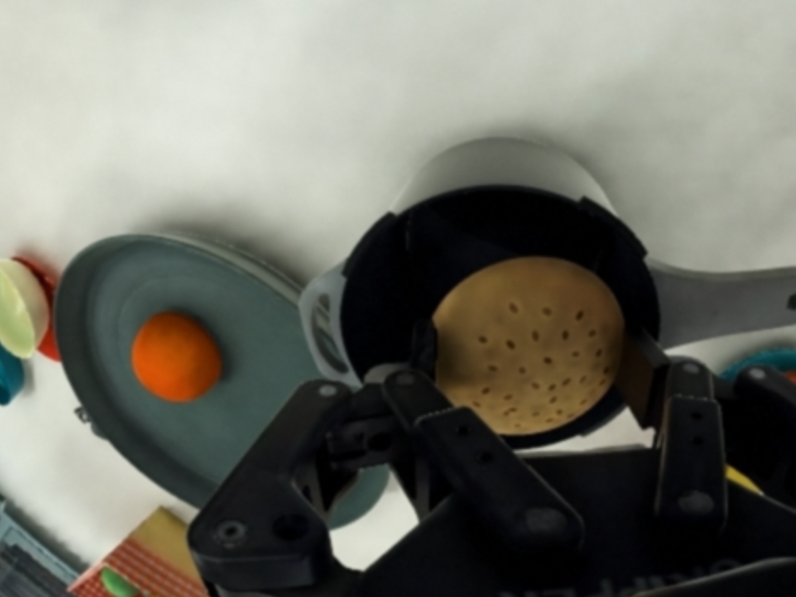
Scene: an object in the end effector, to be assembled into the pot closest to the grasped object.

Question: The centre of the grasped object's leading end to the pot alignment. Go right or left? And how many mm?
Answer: Left, 9 mm

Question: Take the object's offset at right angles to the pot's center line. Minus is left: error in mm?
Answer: 9 mm

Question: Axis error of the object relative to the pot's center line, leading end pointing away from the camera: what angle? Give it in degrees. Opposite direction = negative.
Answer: -1

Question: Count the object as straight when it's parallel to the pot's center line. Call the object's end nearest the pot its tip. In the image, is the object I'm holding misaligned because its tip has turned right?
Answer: No

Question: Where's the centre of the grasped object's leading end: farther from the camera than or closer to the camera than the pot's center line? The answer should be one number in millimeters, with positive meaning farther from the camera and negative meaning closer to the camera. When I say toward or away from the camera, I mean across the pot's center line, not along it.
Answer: -2

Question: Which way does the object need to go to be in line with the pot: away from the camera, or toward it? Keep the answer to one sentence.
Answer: It needs to go away from the camera.

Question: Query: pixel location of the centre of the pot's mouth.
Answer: (498, 341)

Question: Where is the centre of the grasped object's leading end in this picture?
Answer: (524, 344)

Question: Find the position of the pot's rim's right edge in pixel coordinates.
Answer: (654, 340)

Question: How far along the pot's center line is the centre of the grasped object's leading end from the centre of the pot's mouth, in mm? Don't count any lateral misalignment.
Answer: 4 mm

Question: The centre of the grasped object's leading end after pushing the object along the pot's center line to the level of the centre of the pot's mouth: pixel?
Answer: (524, 337)

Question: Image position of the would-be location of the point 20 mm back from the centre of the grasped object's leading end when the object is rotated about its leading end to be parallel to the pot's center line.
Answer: (525, 382)
